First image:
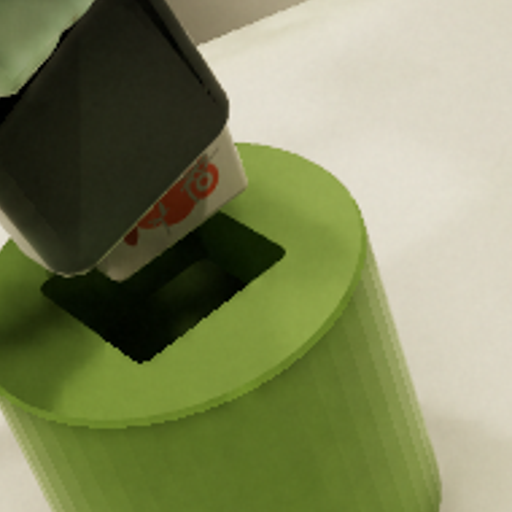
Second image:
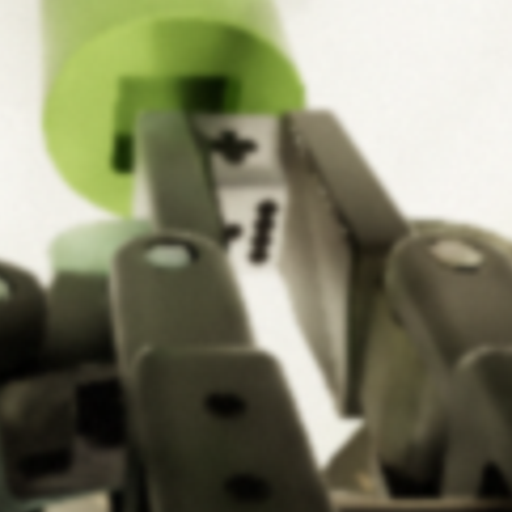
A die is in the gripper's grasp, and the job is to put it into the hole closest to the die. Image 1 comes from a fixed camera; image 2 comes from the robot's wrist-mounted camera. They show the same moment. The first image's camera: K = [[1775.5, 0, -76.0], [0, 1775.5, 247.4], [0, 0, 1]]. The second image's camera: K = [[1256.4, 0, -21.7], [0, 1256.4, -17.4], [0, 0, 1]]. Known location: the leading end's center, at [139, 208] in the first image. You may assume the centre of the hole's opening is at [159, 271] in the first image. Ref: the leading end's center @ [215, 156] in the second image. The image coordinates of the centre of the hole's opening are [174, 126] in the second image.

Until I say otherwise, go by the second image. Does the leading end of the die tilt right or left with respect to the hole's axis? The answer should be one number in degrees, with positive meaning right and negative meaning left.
-1

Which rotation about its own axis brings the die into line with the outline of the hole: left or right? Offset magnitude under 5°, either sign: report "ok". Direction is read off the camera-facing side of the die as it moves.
ok

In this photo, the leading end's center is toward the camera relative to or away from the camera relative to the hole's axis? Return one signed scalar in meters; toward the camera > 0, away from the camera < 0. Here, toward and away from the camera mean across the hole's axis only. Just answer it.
-0.0044

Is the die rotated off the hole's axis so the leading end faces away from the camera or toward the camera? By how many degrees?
0°

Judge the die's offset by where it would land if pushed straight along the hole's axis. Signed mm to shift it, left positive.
4.9 mm

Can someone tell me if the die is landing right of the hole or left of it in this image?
It's landing right of it.
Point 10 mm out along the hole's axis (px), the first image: [126, 189]
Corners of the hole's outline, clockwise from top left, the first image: [35, 289], [175, 185], [291, 251], [141, 366]
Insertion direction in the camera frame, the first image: [0.37, 0.73, 0.57]
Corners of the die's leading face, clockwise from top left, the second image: [166, 109], [279, 112], [263, 201], [155, 198]
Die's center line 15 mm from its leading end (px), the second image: [232, 228]
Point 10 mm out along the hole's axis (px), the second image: [182, 172]
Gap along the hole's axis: 0.0026 m
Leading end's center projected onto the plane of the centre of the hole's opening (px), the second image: [213, 144]
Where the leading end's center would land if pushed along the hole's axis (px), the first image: [147, 229]

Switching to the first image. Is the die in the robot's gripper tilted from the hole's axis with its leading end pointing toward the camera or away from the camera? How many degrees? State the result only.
0°
